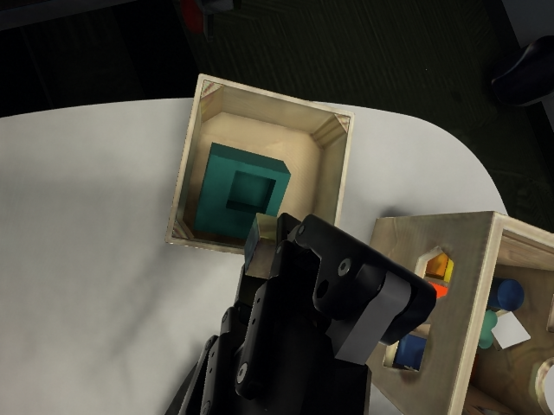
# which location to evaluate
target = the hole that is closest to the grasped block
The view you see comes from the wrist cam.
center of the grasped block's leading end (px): [270, 235]
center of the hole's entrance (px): [250, 194]
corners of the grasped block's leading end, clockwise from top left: [256, 211], [298, 222], [283, 256], [243, 248]
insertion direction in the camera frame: [-0.16, -0.44, 0.88]
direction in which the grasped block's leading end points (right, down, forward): [-0.13, -0.48, 0.87]
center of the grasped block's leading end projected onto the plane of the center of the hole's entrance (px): [262, 205]
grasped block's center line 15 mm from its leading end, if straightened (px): [274, 247]
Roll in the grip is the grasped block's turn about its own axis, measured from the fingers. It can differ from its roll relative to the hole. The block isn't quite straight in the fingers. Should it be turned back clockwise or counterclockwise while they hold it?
It should be turned back clockwise, 13 degrees.
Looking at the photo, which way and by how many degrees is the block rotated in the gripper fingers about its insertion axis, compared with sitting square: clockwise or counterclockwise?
counterclockwise, 13°
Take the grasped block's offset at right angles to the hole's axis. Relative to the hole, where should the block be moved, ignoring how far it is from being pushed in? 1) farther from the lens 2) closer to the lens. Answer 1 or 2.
2
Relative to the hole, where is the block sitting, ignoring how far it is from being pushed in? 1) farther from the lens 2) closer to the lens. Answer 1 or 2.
1
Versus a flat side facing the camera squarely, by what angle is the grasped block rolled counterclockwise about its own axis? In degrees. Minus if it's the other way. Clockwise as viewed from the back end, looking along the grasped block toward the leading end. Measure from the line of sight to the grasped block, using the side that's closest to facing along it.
-29
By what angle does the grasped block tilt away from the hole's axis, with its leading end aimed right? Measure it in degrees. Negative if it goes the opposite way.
+2
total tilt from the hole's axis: 3°
